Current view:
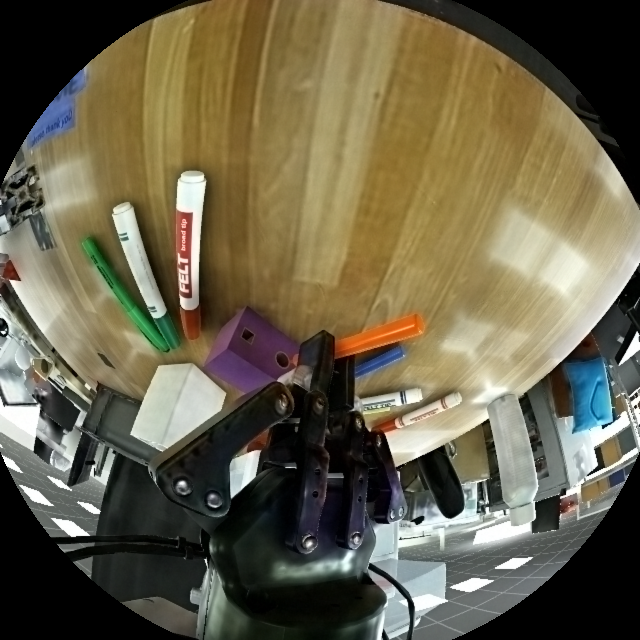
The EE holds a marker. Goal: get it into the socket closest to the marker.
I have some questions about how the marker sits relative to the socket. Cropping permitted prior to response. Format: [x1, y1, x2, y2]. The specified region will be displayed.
[230, 300, 330, 400]
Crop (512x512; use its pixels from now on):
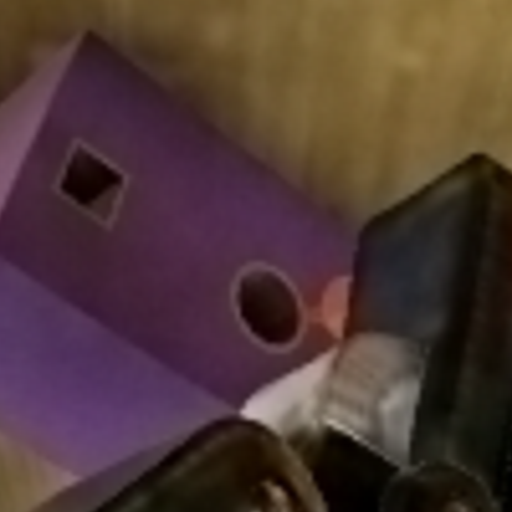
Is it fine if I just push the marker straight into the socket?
Not yet. Tilt the marker's rear end 6° toward the top of the picture and 13° away from the viewer, pivoting on its leading end. Move the marker 3.9 mm toward the top of the picture and 2.0 mm toward the viewer. Then guide it straight in.
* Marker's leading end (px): [307, 319]
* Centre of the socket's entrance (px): [269, 307]
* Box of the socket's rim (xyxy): [237, 269, 299, 345]
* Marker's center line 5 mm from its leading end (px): [327, 314]
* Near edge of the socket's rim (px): [243, 319]
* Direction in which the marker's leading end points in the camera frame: [-0.65, 0.29, 0.70]
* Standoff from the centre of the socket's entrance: 3.4 mm
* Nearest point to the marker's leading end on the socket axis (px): [285, 298]
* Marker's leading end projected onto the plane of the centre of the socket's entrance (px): [291, 327]
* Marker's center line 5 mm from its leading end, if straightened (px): [331, 307]
